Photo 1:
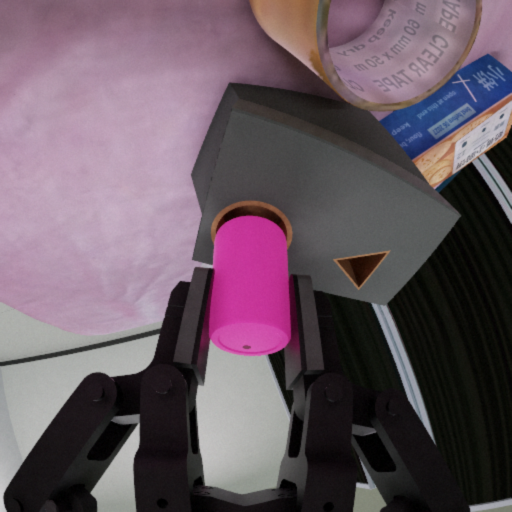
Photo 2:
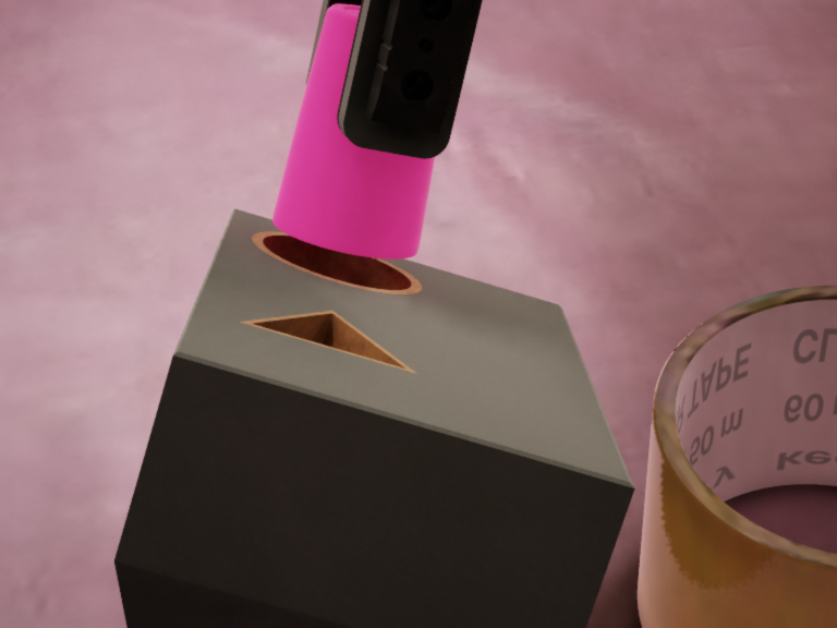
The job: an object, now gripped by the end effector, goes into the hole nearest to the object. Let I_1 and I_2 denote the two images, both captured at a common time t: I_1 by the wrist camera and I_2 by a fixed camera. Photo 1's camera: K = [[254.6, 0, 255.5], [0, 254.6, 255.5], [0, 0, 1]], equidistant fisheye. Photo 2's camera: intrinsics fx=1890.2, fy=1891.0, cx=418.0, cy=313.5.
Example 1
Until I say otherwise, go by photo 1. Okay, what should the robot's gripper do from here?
Swing the object's back end 5° closer to the camera, pivoting on its leading end. Then push it straight in.
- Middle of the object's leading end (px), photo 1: [250, 244]
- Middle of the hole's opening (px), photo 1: [251, 236]
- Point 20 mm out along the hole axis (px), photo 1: [250, 265]
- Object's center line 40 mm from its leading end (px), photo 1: [247, 323]
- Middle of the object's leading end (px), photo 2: [345, 235]
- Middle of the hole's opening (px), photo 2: [337, 262]
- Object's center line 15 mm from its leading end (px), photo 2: [360, 167]
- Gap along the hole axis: 6 mm
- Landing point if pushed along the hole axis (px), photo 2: [337, 261]
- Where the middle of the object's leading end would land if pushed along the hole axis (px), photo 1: [251, 236]
